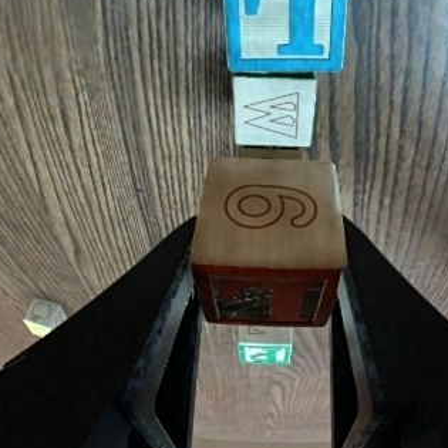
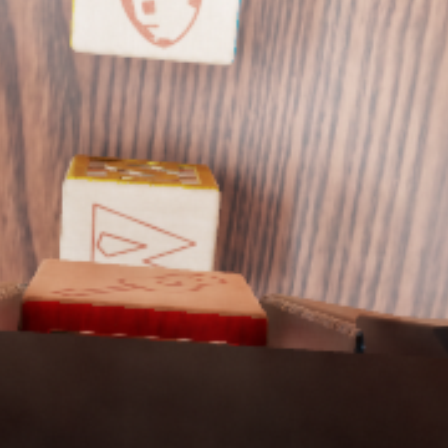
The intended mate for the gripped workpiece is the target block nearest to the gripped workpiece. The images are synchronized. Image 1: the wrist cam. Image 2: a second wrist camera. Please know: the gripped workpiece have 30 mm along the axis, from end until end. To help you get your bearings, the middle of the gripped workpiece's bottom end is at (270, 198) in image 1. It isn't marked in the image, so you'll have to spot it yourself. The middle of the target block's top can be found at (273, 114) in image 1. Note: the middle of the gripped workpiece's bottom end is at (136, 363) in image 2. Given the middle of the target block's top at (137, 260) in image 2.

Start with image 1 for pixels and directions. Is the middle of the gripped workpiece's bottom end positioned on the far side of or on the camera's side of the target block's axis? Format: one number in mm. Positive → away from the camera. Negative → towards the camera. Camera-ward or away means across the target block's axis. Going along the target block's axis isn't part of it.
-4

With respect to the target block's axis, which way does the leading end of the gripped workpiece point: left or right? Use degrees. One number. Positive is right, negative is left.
0

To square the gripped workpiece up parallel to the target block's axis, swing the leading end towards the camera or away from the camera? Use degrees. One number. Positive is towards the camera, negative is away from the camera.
-5

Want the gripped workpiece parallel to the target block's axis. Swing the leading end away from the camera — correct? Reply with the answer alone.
yes
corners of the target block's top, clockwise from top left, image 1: (231, 76), (317, 79), (311, 148), (234, 145)
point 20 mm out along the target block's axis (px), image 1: (272, 146)
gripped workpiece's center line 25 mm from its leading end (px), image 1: (267, 283)
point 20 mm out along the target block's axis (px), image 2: (138, 288)
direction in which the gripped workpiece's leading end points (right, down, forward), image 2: [-0.06, -0.24, 0.97]
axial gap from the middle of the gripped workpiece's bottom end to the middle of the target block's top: 48 mm
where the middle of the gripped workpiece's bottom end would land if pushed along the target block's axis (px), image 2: (135, 278)
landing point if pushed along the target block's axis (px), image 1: (274, 105)

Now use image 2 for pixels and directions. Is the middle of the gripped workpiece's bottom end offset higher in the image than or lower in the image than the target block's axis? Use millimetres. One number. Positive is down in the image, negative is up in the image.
4

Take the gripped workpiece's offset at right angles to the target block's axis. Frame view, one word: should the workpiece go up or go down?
up
